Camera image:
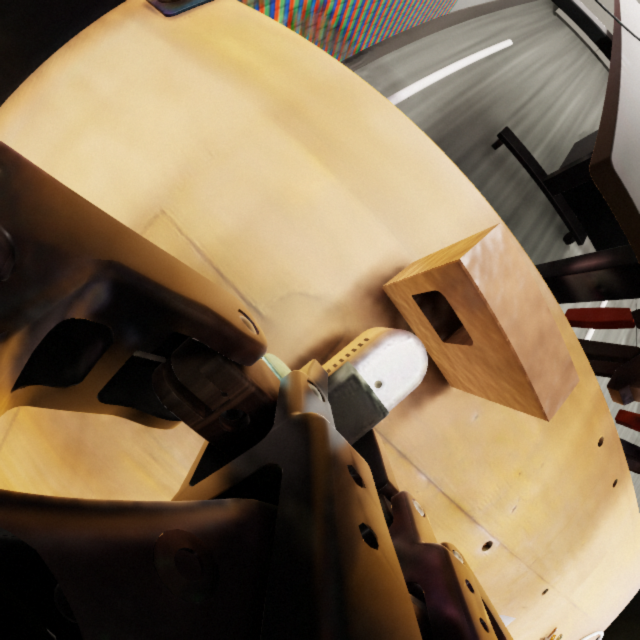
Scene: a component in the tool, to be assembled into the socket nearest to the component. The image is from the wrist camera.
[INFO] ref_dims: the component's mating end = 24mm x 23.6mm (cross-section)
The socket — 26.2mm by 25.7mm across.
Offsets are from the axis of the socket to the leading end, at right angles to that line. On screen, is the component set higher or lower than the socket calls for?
higher
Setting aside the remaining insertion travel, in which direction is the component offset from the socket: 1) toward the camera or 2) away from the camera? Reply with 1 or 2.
1
